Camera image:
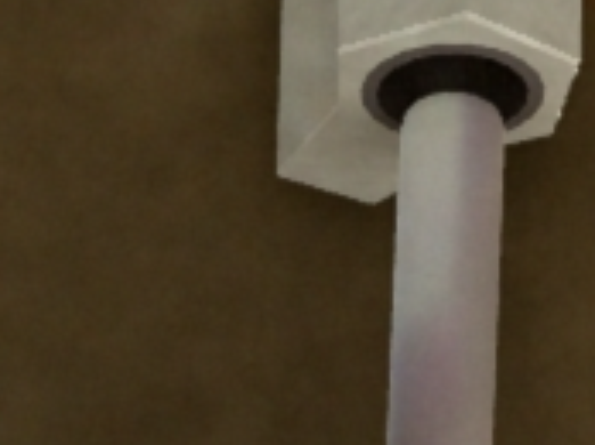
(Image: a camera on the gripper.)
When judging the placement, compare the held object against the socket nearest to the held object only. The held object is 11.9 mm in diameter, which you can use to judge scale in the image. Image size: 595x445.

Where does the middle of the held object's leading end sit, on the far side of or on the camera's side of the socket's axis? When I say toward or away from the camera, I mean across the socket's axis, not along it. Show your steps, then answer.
Leading end at (453, 115), socket at (452, 96)
Gap along the axis ≈ 0.4 mm
Pushed straight in, it lands at (453, 111)
Its miss has a component of 15.1 px away from the camera
Scale that way ≈ 4.65 px/mm
Offset = 15.1 / 4.65 = 3.2 mm
So: Far side
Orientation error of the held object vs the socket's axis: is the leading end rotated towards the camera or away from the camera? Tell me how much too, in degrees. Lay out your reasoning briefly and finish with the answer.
If it were straight, the held object would be seen about 62° from end-on
It's seen about 57° from end-on
Its back end leans 62 - 57 = 5° towards the camera, so its leading end points away from the camera
So: 5 degrees away
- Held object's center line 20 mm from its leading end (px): (446, 280)
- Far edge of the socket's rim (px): (451, 134)
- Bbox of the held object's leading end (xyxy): [404, 85, 502, 143]
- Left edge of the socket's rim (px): (375, 96)
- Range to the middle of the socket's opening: 13.5 cm
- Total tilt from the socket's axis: 5 degrees
